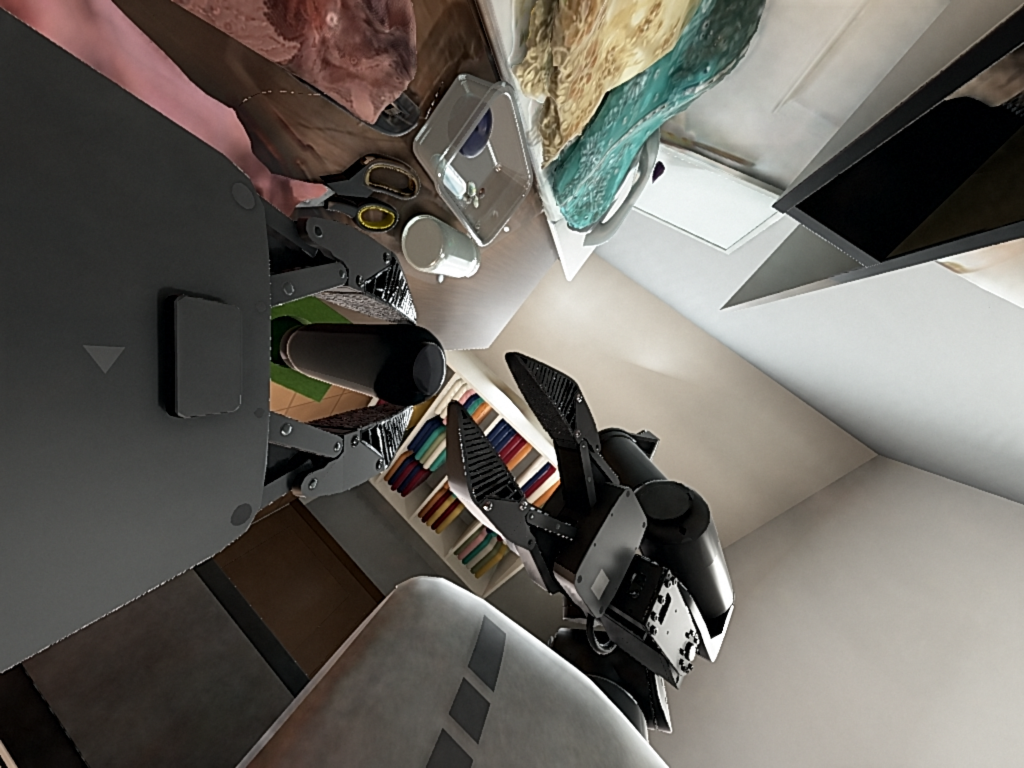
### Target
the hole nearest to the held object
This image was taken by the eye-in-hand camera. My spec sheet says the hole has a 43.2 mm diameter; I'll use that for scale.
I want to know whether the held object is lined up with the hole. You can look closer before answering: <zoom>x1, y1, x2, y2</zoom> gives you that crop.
<zoom>160, 220, 450, 510</zoom>
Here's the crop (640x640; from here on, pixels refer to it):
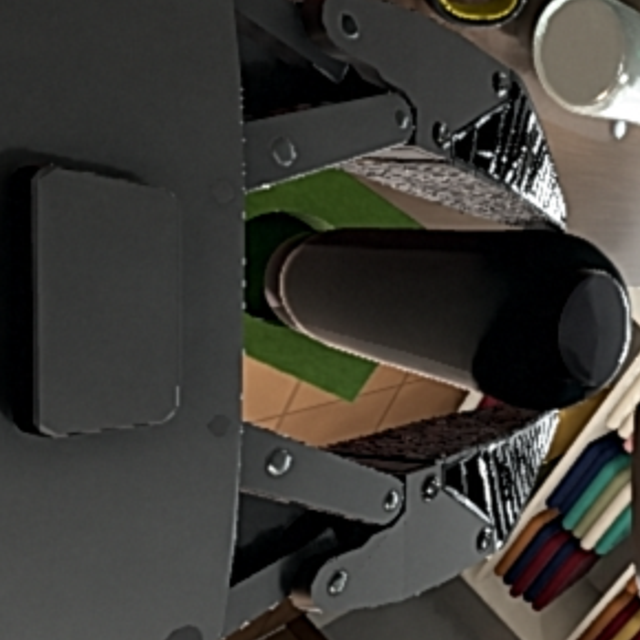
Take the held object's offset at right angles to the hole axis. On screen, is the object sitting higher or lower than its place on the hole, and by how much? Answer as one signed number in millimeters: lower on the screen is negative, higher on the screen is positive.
-3 mm
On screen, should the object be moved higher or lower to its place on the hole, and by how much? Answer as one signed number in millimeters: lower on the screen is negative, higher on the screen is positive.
+3 mm
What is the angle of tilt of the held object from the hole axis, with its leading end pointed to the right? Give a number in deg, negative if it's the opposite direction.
-11.2
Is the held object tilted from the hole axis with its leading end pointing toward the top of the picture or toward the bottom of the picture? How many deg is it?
up, 2.1°
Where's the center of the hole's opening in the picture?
(294, 270)
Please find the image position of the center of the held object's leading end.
(323, 283)
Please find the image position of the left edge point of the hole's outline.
(220, 274)
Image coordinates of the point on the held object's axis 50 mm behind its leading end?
(408, 297)
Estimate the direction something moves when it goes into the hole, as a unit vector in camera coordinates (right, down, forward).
[-0.75, -0.15, 0.64]
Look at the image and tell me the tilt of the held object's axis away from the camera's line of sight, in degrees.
26.8°
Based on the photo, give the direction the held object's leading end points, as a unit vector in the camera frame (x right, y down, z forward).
[-0.87, -0.15, 0.48]
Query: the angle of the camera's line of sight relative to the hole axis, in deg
13.7°
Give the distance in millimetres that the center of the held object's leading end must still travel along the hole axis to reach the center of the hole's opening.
Unclear when looking along the axis: about 6 to 37 mm. A look from the side would settle it.
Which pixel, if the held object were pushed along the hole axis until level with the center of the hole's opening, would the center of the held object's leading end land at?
(303, 279)
